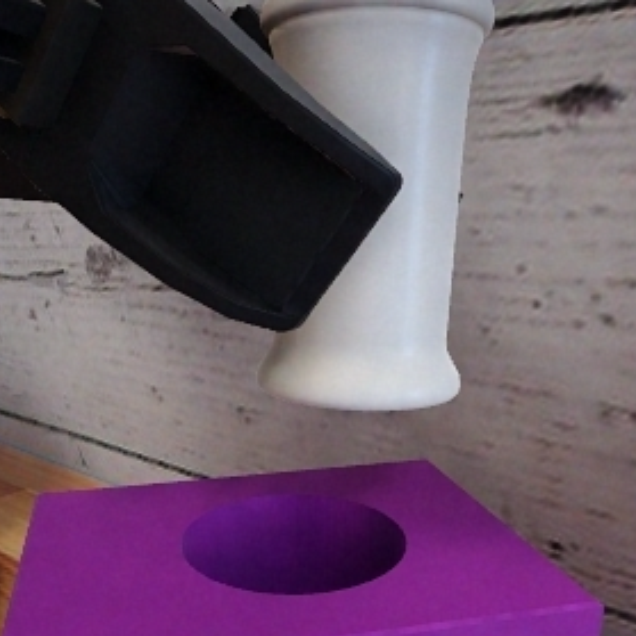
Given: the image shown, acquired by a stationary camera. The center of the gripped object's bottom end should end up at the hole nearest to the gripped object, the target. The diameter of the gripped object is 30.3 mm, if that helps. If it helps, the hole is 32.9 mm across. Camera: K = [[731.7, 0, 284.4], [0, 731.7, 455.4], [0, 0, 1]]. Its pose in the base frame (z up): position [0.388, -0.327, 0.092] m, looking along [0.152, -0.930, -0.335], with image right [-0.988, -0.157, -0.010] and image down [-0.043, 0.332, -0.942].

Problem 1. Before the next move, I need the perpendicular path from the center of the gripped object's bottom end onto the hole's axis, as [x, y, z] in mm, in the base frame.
[8.0, 11.6, 0.0]
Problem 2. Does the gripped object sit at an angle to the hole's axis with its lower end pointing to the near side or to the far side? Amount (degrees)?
Near side, 2.7°
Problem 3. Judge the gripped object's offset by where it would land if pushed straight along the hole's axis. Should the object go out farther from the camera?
No
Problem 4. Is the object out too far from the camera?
Yes
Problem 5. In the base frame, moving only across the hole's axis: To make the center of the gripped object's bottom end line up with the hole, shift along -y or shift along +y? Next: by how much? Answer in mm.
+y, 11.6 mm
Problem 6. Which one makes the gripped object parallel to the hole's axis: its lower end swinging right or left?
Right
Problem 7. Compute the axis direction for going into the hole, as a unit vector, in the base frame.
[0.00, 0.00, -1.00]
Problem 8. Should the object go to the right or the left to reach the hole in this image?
The left
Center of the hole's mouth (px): (293, 537)
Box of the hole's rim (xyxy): [181, 494, 405, 594]
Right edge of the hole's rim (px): (406, 538)
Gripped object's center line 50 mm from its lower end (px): (376, 14)
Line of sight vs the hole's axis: 64.1°
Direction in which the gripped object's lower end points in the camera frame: [-0.02, 0.96, 0.29]
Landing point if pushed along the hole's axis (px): (353, 508)
